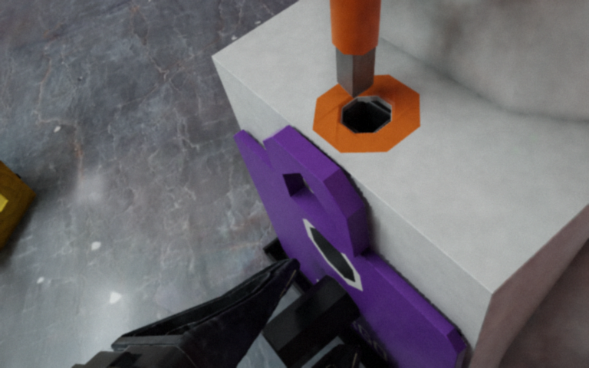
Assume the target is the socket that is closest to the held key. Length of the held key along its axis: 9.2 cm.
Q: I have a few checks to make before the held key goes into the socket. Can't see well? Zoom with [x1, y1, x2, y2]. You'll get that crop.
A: [270, 0, 460, 190]
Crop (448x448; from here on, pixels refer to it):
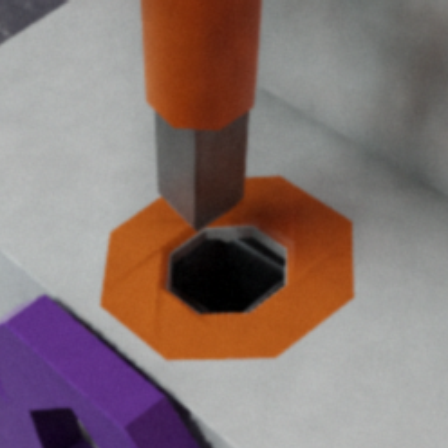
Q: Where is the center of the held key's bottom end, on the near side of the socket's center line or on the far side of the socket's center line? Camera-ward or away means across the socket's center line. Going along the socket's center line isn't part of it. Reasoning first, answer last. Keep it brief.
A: Lower end at (200, 208), socket at (226, 263)
Gap along the axis ≈ 5.2 mm
Pushed straight in, it lands at (204, 236)
Its miss has a component of 29.5 px to the far side
Scale that way ≈ 5.47 px/mm
Offset = 29.5 / 5.47 = 5.4 mm
=> far side
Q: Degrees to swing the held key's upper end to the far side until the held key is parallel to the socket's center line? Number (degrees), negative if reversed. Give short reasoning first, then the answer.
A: If it were straight, the held key would be seen about 47° from end-on
It's seen about 37° from end-on
Its upper end leans 47 - 37 = 10° to the near side, so its lower end points to the far side
=> +10
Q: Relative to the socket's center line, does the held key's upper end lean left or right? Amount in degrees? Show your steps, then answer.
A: Lower end at (200, 208)
30 mm back along its center line: (202, 36)
If it were straight, that would be at (176, 7)
The difference has a component of 22.5 px right
At about 9.37 px/mm, that's 22.5 / 9.37 = 2.4 mm
Its upper end leans asin(2.4 / 30) = 5° that way, so its lower end points left
=> right, 5°
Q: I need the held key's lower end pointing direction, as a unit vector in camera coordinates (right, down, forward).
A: [0.10, 0.44, 0.89]
